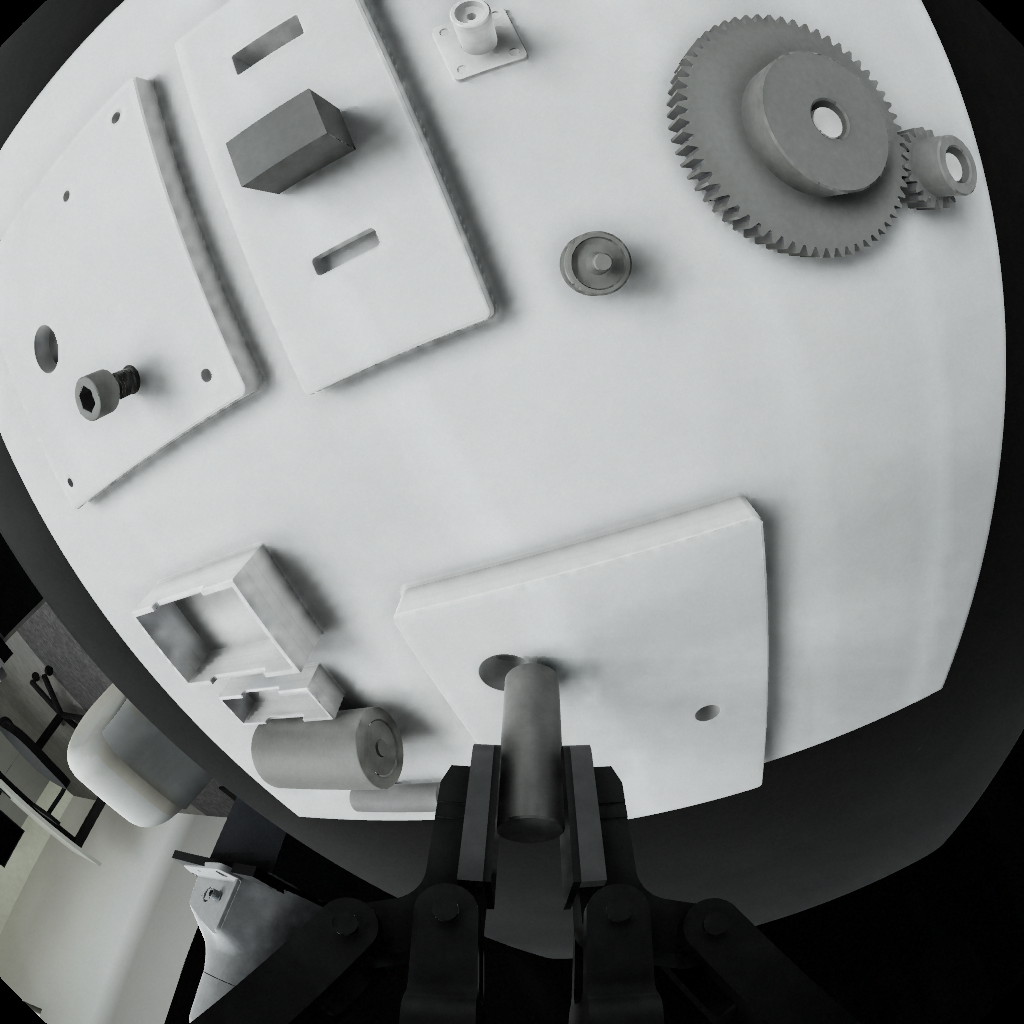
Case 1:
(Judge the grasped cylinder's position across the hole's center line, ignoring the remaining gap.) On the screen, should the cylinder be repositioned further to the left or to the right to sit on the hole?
It should be repositioned further to the left.
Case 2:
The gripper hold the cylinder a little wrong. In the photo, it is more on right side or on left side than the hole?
Right side
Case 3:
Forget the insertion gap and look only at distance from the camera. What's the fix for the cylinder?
Move it away from the camera.
